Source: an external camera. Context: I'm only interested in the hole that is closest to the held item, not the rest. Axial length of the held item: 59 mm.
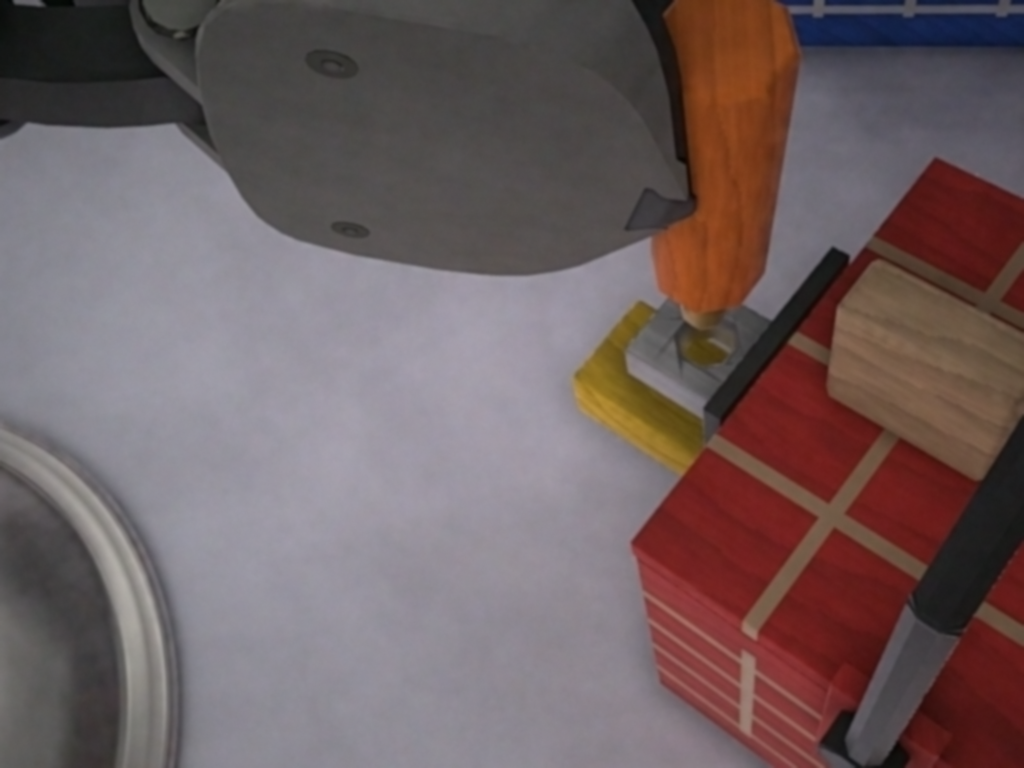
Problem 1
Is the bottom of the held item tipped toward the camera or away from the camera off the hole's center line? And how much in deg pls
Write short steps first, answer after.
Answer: If it were straight, the held item would be seen about 31° from end-on
It's seen about 26° from end-on
Its top leans 31 - 26 = 5° toward the camera, so its bottom points away from the camera
=> away, 5°
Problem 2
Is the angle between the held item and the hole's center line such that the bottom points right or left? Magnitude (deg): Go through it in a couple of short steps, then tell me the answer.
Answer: Bottom at x=703, y=319
50 mm back along its center line: x=719, y=96
If it were straight, that would be at x=693, y=57
The difference has a component of 25.0 px right
At about 10.37 px/mm, that's 25.0 / 10.37 = 2.4 mm
Its top leans asin(2.4 / 50) = 3° that way, so its bottom points left
=> left, 3°
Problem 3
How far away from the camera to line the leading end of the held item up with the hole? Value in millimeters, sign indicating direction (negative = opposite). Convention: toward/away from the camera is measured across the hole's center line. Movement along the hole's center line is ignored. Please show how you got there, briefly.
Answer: Bottom at x=703, y=319, hole at x=706, y=340
Gap along the axis ≈ 11.8 mm
Pushed straight in, it lands at x=704, y=362
Its miss has a component of 22.1 px toward the camera
Scale that way ≈ 6.07 px/mm
Offset = 22.1 / 6.07 = 3.6 mm
=> 3.6
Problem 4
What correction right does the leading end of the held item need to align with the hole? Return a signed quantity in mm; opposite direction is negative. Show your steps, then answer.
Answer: Bottom at x=703, y=319, hole at x=706, y=340
Gap along the axis ≈ 11.8 mm
Pushed straight in, it lands at x=704, y=362
Its miss has a component of 2.6 px left
Scale that way ≈ 7.08 px/mm
Offset = 2.6 / 7.08 = 0.4 mm
=> 0.4
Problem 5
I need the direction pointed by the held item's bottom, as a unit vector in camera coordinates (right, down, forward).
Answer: [0.11, 0.38, 0.92]
